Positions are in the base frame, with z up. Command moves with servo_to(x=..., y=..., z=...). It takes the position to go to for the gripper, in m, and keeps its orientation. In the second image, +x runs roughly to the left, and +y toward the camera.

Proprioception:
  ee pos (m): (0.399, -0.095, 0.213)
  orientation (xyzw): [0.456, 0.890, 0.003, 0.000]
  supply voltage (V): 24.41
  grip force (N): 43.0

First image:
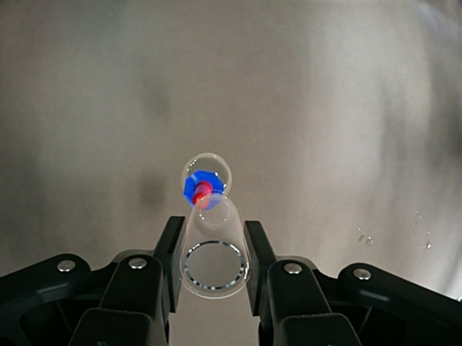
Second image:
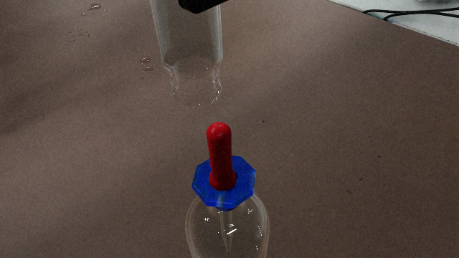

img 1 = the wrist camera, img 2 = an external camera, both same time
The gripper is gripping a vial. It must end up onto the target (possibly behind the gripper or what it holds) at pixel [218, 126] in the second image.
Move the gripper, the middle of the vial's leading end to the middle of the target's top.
servo_to(x=0.391, y=-0.088, z=0.196)
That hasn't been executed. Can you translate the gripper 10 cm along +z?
servo_to(x=0.399, y=-0.095, z=0.313)
